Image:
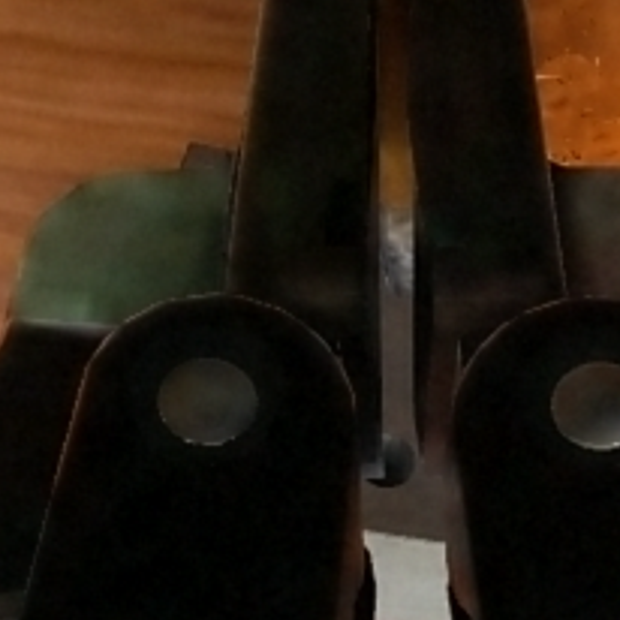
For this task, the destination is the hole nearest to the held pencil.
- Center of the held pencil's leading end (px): (405, 285)
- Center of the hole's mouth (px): (385, 460)
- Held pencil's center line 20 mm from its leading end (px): (401, 120)
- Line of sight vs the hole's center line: 24°
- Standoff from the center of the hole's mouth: 33.2 mm
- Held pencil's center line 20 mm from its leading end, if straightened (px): (422, 151)
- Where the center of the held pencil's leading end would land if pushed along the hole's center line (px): (387, 433)
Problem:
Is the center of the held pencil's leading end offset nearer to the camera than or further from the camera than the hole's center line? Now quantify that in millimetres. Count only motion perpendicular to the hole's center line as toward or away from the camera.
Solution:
Further, 3.5 mm
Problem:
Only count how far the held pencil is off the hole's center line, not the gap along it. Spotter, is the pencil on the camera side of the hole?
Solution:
No
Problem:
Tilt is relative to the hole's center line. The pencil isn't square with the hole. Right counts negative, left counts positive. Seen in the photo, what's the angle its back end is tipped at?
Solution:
5°
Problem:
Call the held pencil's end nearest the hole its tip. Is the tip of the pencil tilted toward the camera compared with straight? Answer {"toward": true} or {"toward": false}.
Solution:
{"toward": true}
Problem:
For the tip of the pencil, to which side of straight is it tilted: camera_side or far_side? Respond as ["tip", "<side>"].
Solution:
["tip", "camera_side"]
